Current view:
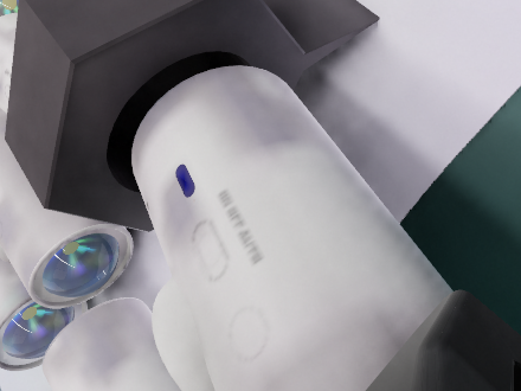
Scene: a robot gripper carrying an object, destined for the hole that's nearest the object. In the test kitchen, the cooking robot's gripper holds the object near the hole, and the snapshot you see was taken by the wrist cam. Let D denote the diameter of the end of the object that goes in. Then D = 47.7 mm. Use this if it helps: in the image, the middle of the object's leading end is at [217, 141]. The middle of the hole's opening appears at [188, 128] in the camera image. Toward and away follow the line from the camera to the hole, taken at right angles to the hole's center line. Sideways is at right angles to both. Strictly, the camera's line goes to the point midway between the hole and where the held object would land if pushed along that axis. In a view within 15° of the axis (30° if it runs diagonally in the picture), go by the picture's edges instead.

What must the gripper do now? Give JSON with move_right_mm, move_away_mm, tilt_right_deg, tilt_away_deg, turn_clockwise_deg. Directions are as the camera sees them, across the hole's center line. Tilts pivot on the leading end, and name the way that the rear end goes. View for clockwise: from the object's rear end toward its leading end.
{"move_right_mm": -3.8, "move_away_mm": -0.4, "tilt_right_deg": 8, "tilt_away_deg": 12, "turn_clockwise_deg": 0}

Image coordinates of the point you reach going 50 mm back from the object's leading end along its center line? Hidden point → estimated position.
[301, 289]

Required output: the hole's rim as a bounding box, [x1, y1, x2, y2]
[106, 51, 259, 193]

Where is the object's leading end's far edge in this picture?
[251, 186]

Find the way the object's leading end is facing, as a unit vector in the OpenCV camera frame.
[-0.37, -0.68, 0.64]

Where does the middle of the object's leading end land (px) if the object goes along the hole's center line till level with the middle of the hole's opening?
[198, 120]

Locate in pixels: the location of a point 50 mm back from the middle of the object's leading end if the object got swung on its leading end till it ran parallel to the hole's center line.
[340, 281]

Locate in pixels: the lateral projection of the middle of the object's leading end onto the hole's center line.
[206, 150]

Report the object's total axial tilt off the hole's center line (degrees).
15 deg
